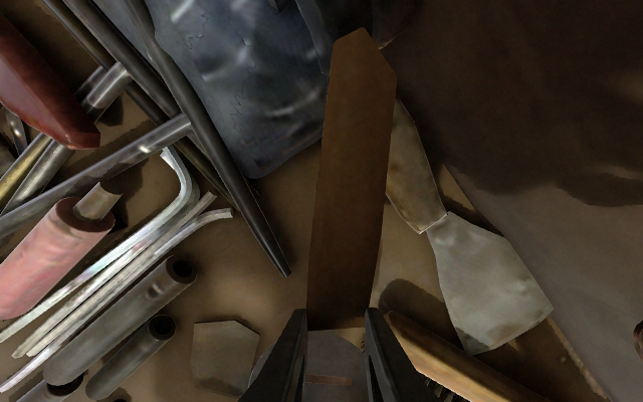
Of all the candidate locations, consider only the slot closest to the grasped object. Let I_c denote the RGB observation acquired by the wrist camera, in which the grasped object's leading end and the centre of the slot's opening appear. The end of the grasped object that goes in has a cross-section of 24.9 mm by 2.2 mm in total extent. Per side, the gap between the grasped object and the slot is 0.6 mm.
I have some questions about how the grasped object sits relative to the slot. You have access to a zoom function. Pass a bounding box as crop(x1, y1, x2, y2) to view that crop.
crop(100, 62, 440, 402)
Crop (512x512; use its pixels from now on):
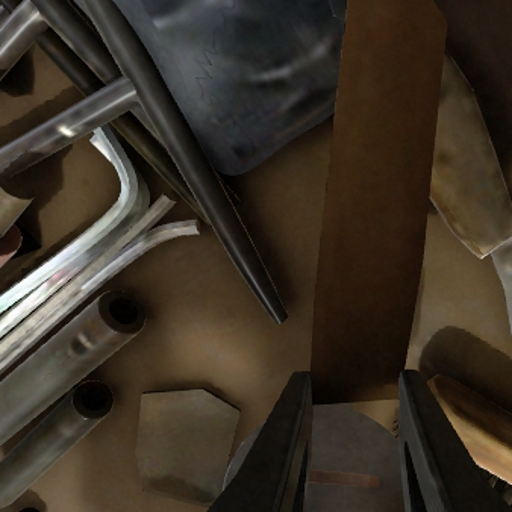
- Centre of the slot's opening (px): x=324, y=477
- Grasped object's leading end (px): x=353, y=401
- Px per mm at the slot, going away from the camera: 3.4
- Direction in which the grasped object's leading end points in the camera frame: [-0.04, 0.88, 0.47]
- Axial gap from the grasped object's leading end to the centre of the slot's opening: 24.5 mm
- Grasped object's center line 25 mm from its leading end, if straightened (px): x=361, y=318
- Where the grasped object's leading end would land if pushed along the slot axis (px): x=347, y=474
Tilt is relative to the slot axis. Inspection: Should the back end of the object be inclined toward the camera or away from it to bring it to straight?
The back end should be inclined 15.1° away from the camera.
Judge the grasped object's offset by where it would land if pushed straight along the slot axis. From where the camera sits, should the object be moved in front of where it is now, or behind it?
in front
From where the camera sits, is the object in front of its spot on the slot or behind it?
behind
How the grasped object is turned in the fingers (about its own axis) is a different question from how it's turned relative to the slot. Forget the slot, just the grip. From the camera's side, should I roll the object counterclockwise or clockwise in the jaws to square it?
clockwise
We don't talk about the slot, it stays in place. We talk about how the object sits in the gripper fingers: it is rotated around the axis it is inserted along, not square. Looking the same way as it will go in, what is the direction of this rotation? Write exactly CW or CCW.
CCW
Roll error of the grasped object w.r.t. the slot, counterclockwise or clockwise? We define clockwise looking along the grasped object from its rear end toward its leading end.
Counterclockwise
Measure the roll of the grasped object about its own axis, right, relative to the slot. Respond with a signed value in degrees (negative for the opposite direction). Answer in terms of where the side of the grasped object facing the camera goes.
+6.4
